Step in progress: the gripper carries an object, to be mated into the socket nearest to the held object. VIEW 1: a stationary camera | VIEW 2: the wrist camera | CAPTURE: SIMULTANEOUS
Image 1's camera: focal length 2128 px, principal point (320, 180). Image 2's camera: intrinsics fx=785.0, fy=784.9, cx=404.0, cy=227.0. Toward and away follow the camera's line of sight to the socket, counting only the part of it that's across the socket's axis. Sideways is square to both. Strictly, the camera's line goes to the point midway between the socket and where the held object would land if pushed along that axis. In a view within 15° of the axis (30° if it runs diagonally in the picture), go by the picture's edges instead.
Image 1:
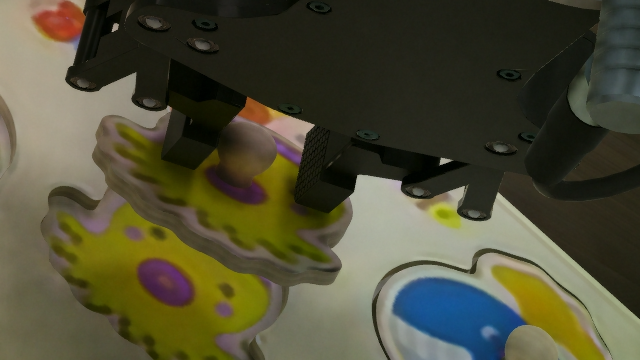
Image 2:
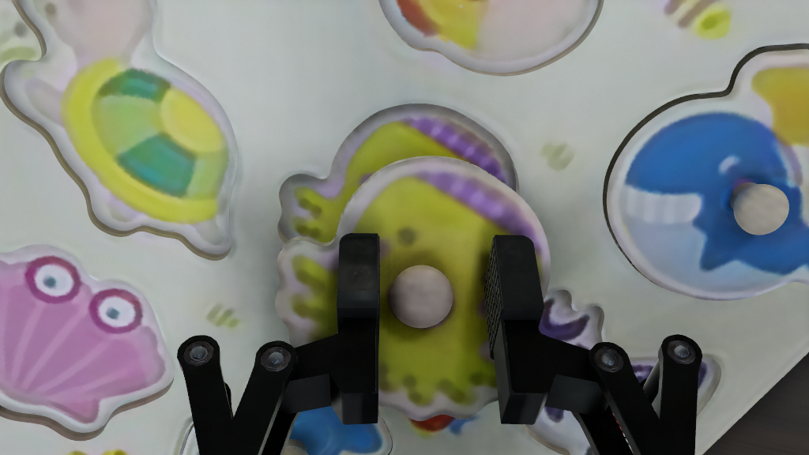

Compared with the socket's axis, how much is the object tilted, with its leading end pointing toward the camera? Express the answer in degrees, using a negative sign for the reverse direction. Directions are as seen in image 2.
-13.5
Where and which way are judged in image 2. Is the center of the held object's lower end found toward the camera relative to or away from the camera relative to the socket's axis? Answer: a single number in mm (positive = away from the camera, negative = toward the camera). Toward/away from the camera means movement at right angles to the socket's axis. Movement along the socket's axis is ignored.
+3.5
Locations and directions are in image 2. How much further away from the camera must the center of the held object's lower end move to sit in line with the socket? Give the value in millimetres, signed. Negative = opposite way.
-3.5
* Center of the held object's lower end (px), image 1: (226, 196)
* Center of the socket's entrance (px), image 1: (171, 268)
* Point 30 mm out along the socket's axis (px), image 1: (229, 182)
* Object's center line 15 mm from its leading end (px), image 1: (253, 139)
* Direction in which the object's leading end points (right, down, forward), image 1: [-0.40, 0.79, 0.46]
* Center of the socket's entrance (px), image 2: (403, 224)
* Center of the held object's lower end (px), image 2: (416, 294)
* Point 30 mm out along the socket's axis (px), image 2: (417, 282)
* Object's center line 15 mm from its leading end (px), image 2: (421, 316)
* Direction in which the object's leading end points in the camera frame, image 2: [-0.05, -0.20, 0.98]
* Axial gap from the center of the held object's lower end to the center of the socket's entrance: 29.1 mm
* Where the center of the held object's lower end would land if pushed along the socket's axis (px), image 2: (403, 237)
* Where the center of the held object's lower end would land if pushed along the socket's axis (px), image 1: (170, 280)
